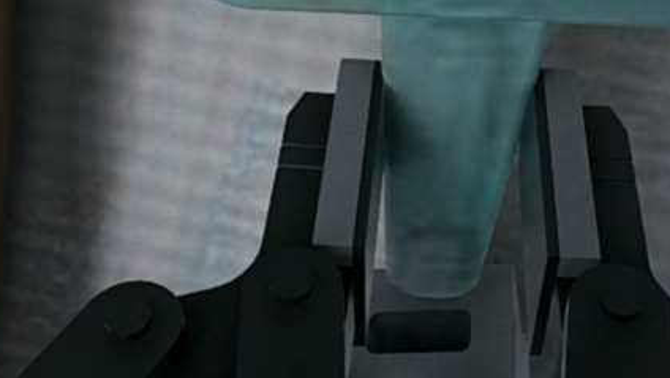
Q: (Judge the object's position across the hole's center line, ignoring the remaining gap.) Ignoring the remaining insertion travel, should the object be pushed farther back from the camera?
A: No.
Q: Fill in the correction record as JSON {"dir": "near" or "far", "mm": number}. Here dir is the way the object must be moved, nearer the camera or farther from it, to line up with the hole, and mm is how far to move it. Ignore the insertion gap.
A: {"dir": "near", "mm": 3}
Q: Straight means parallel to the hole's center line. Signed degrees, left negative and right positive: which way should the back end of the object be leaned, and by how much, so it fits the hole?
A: -8°
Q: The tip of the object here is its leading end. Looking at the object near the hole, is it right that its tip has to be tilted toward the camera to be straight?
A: Yes
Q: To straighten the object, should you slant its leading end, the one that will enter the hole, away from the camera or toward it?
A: toward
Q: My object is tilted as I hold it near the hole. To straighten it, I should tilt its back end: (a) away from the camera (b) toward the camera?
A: a
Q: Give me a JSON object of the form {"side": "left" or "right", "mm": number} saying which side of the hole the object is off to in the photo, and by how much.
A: {"side": "right", "mm": 4}
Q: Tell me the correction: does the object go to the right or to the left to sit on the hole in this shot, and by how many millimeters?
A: To the left, 4 millimeters
